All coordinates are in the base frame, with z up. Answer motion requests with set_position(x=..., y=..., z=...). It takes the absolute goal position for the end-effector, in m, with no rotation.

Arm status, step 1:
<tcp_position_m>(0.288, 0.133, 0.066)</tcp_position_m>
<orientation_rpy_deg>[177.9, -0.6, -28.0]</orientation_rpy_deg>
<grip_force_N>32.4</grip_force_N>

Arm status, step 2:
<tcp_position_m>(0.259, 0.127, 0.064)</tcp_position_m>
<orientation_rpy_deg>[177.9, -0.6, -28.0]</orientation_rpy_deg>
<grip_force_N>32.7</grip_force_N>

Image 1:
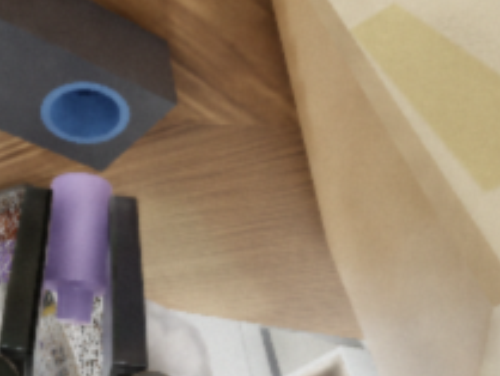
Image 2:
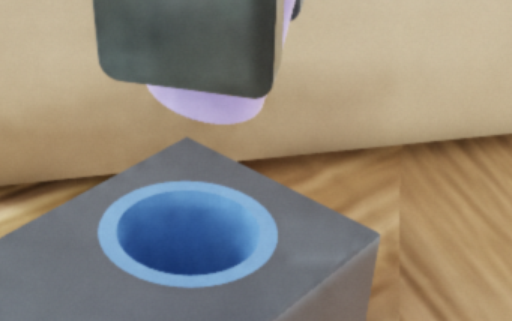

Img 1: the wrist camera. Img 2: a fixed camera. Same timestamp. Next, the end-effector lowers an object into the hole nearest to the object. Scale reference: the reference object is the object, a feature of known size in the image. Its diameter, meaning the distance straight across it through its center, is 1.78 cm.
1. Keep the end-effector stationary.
set_position(x=0.259, y=0.127, z=0.064)

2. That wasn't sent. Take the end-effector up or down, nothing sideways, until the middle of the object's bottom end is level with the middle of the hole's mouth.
set_position(x=0.259, y=0.127, z=0.040)

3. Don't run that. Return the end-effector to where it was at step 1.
set_position(x=0.288, y=0.133, z=0.066)
